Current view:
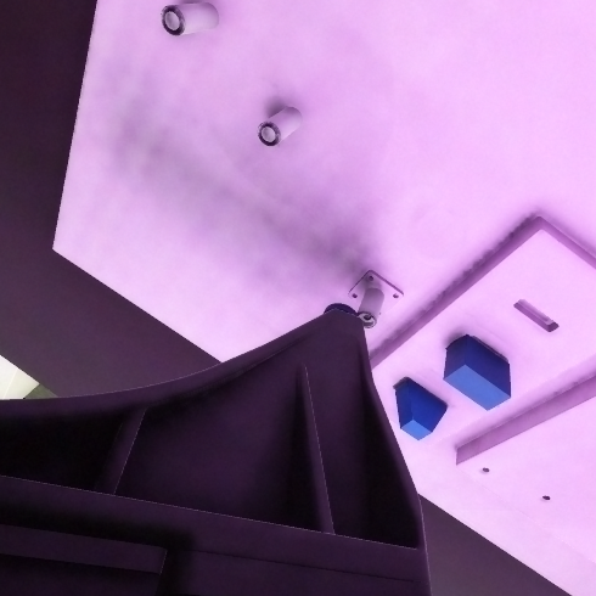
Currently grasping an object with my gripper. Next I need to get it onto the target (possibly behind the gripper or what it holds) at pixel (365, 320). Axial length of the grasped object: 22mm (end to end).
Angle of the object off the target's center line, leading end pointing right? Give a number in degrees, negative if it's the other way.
+0.6

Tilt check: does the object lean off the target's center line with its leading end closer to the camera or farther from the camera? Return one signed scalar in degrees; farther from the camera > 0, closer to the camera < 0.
+1.3

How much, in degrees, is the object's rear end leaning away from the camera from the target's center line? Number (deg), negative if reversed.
-1.3

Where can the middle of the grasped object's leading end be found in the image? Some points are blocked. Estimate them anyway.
(342, 317)

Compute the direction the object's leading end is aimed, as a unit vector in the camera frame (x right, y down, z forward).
[0.28, -0.49, 0.82]

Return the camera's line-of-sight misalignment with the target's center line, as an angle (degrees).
44.1

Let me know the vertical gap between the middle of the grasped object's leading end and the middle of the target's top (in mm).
2.2

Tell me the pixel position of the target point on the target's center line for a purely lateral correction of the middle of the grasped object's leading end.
(364, 324)

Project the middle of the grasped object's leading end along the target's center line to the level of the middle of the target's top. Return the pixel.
(343, 313)
